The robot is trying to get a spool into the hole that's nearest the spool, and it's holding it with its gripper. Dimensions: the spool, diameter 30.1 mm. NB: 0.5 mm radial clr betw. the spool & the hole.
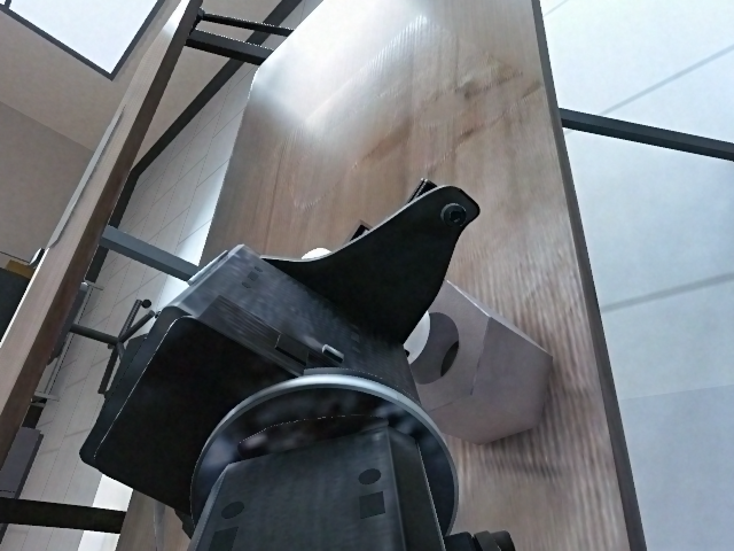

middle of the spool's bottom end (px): (400, 333)
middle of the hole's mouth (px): (427, 347)
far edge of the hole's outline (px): (404, 335)
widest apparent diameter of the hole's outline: 75 px
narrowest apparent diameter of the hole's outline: 55 px
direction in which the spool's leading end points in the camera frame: [0.71, 0.39, 0.59]
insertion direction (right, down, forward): [0.70, 0.40, 0.59]
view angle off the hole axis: 43 degrees
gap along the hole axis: 15 mm
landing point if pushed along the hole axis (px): (424, 345)
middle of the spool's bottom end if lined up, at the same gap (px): (404, 335)

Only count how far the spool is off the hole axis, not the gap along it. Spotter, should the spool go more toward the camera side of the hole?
Yes

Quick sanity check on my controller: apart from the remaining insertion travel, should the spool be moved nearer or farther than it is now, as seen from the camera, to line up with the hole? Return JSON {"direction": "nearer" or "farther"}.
{"direction": "nearer"}
